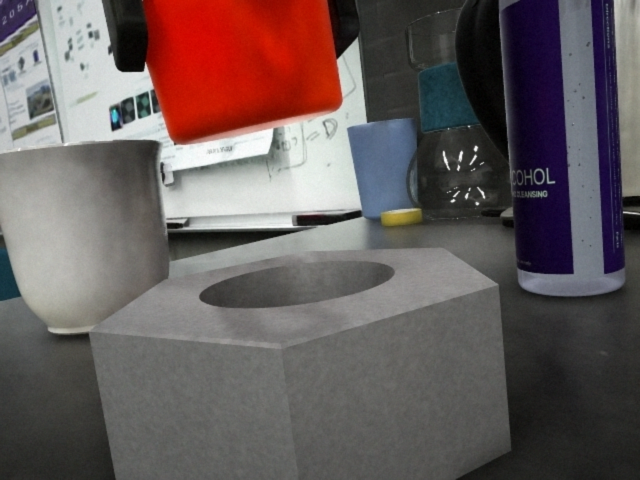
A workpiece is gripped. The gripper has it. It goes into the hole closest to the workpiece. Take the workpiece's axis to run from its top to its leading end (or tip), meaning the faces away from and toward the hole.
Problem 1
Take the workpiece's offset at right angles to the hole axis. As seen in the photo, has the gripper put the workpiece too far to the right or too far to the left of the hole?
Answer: It has put it too far to the left.
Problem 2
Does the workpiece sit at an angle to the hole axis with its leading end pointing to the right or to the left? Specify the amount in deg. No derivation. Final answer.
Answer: Right, 6°
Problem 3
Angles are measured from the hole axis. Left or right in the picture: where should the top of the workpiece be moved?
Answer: Right
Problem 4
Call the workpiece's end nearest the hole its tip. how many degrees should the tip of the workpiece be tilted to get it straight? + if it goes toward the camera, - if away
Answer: +3°
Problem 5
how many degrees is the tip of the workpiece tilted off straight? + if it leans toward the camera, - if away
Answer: -3°
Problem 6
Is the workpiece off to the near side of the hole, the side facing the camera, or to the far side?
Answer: far
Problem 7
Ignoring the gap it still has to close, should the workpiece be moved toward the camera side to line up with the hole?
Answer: Yes
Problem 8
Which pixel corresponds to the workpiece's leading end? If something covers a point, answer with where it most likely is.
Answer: (259, 128)
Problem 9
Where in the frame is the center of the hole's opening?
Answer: (297, 280)
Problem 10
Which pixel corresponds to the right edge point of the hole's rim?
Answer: (392, 267)
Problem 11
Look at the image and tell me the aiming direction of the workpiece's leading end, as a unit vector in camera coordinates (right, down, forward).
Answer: [0.21, 0.96, 0.19]
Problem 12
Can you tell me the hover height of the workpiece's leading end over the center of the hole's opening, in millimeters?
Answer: 43.6 mm
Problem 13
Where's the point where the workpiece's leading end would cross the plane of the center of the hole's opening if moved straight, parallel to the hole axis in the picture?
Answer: (278, 274)
